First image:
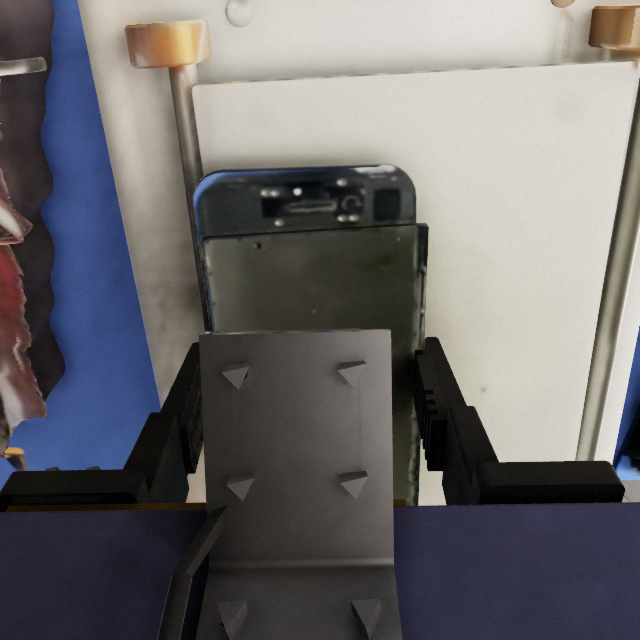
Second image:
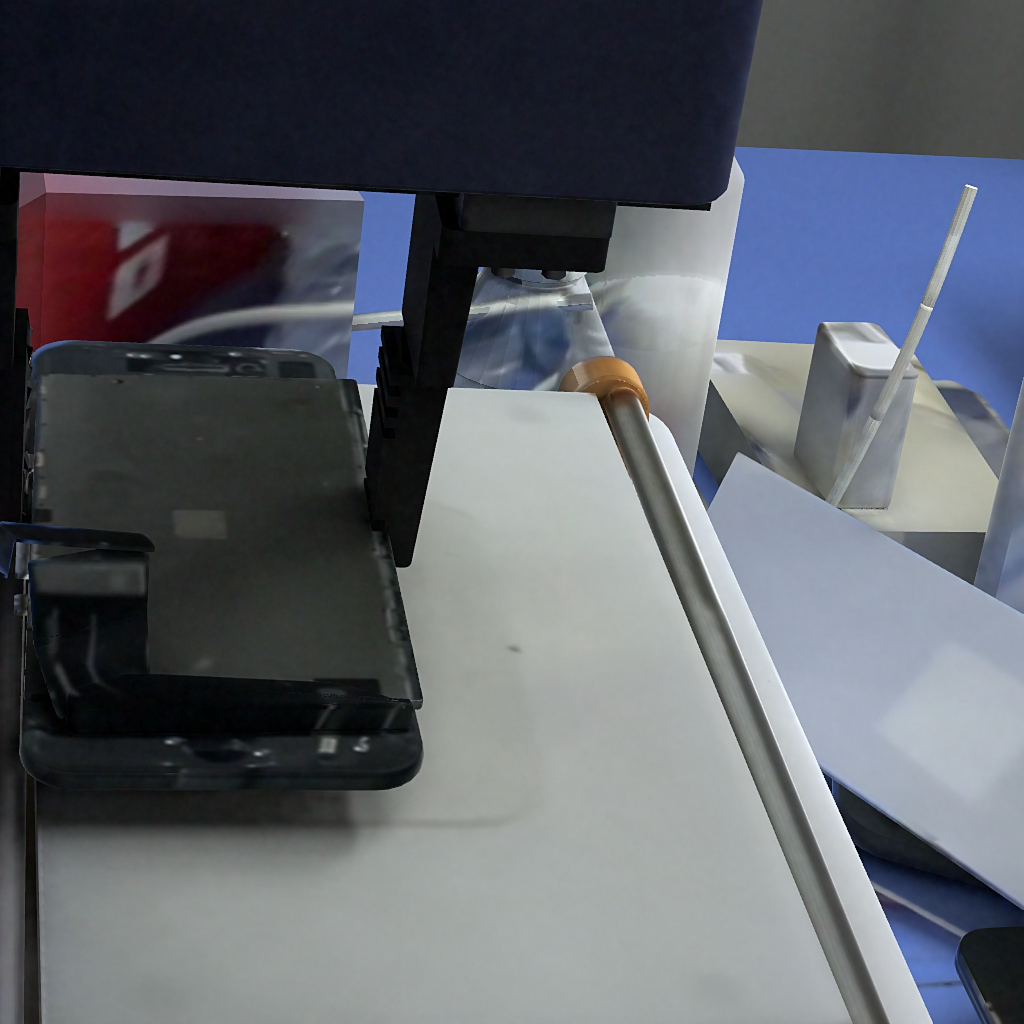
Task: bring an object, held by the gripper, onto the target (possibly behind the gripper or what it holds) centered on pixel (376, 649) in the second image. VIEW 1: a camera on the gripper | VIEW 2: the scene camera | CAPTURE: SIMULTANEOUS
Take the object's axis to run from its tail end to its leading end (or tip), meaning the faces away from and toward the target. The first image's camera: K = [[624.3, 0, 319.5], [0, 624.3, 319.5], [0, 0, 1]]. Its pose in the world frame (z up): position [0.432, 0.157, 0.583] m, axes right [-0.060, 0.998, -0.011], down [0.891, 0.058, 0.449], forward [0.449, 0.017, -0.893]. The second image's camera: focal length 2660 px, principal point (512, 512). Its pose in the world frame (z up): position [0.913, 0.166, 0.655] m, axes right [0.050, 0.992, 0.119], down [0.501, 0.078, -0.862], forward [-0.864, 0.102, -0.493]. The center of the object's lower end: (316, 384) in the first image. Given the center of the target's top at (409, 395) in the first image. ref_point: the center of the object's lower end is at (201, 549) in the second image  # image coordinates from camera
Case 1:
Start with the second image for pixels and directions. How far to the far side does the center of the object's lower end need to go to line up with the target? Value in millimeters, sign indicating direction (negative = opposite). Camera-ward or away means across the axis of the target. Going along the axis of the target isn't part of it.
-9
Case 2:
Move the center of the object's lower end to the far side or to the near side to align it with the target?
Near side
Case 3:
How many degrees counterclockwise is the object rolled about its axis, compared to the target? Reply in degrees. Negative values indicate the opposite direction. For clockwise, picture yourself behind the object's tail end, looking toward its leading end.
-0.6
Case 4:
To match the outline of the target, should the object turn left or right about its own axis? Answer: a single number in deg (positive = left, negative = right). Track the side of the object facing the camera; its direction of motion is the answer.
-0.6
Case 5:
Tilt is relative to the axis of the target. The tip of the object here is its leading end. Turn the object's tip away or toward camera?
toward
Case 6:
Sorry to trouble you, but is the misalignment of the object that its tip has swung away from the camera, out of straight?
Yes
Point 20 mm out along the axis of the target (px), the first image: (417, 434)
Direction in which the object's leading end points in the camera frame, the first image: [0.01, -0.47, 0.88]
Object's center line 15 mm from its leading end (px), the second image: (207, 472)
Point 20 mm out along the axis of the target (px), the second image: (387, 546)
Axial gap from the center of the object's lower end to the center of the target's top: 11 mm
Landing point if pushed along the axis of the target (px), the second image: (197, 606)
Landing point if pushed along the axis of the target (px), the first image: (317, 365)
